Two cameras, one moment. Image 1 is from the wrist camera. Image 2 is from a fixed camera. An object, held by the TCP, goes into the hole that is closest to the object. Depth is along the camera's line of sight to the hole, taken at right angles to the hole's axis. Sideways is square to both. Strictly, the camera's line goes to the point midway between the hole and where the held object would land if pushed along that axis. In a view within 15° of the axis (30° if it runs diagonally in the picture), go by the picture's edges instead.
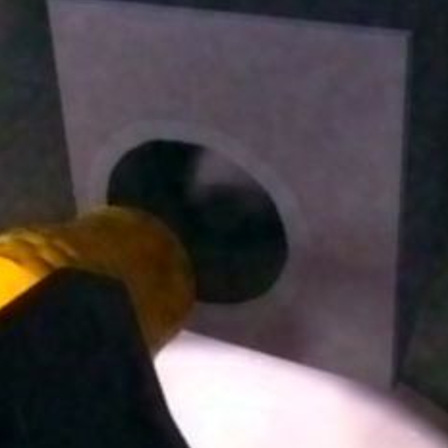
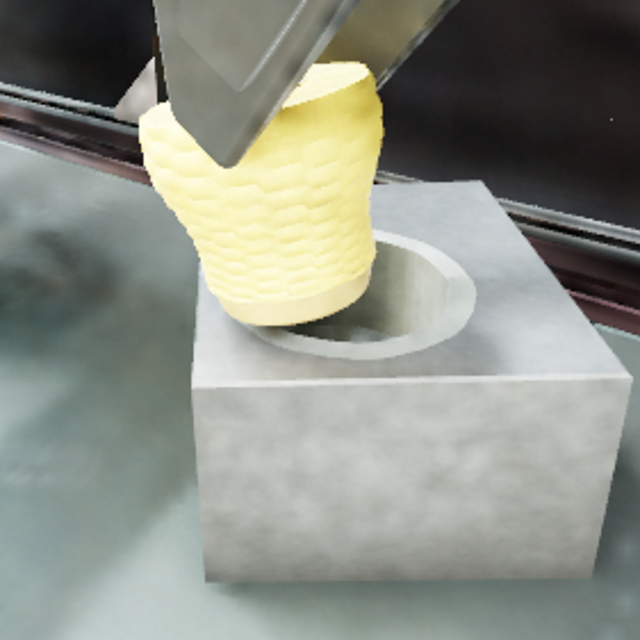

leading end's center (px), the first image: [143, 263]
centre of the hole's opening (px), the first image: [192, 224]
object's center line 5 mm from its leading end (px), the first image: [128, 275]
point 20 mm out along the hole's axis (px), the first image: [147, 289]
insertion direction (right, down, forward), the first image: [0.48, -0.43, 0.77]
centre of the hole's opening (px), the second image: [343, 282]
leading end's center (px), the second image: [295, 291]
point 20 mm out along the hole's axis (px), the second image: [345, 182]
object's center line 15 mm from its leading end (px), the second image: [277, 210]
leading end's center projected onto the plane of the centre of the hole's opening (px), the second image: [295, 311]
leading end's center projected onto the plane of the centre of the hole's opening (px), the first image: [152, 251]

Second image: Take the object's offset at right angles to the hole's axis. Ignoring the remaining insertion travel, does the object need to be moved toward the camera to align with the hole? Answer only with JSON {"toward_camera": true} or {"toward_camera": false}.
{"toward_camera": false}

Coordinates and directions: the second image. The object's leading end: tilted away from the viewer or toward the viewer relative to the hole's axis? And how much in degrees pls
6° toward

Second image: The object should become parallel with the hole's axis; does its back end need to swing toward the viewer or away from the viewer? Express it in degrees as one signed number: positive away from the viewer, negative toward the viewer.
-6

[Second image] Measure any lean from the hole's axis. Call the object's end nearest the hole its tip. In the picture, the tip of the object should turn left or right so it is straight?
left

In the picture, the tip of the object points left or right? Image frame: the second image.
right
